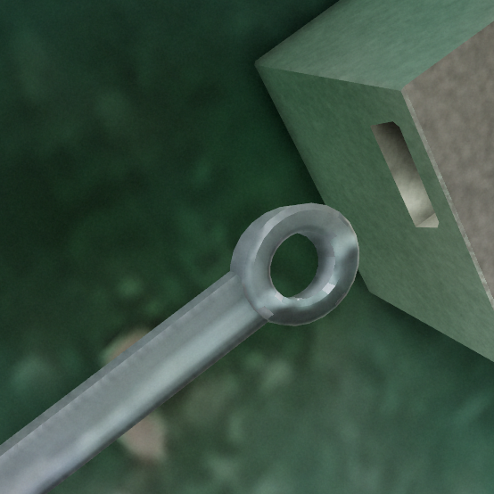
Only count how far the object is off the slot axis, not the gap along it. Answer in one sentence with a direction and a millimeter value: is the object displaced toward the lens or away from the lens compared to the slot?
It is displaced 6 mm toward the lens.

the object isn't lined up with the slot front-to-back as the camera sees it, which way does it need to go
back, away from the camera

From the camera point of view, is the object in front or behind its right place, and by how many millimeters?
In front, 6 mm
